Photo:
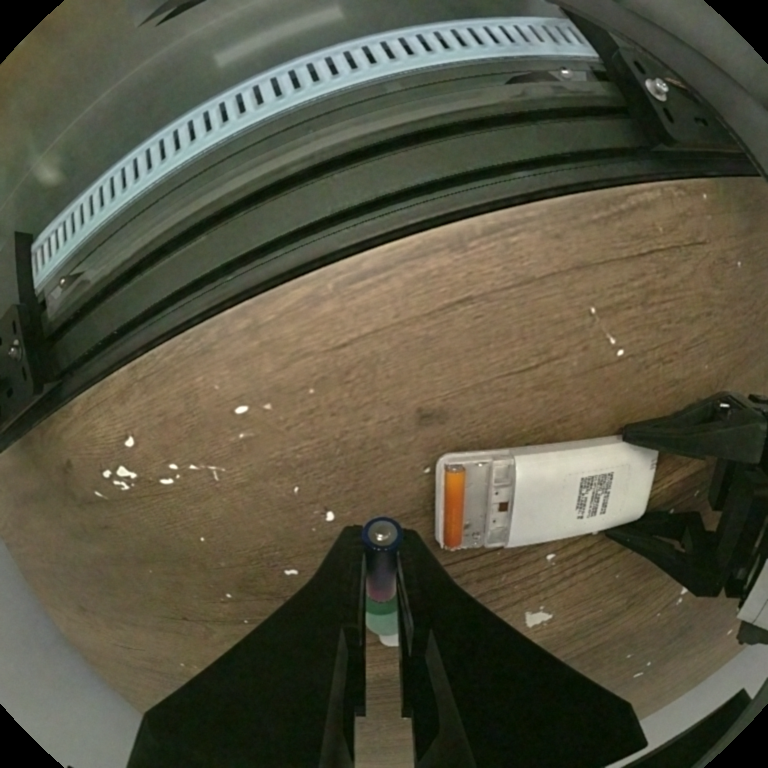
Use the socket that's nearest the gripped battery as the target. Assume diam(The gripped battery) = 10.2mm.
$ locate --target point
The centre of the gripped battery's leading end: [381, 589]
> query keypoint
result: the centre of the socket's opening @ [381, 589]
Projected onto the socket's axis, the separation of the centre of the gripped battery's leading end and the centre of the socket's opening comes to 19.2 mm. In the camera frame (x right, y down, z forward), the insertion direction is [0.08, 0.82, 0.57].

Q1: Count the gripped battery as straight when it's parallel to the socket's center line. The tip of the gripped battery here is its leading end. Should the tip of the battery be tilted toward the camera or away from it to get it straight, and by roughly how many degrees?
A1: Toward the camera, 3.0°

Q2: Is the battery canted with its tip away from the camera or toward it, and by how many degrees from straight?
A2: Tip away from the camera, 3.0°

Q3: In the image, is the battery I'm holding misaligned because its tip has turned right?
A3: No

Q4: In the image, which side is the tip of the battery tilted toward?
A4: Left

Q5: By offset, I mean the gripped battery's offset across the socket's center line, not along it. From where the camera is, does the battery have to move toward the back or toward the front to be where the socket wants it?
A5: back

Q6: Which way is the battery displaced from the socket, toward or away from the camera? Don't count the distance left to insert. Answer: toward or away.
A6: toward

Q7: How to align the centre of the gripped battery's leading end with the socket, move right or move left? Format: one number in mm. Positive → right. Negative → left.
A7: 0
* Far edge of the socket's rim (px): [378, 577]
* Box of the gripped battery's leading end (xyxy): [366, 576, 395, 602]
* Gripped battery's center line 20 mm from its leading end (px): [381, 568]
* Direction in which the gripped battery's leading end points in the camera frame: [-0.01, 0.80, 0.60]
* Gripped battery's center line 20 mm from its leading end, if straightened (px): [376, 566]
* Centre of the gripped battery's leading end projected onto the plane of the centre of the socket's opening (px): [385, 605]
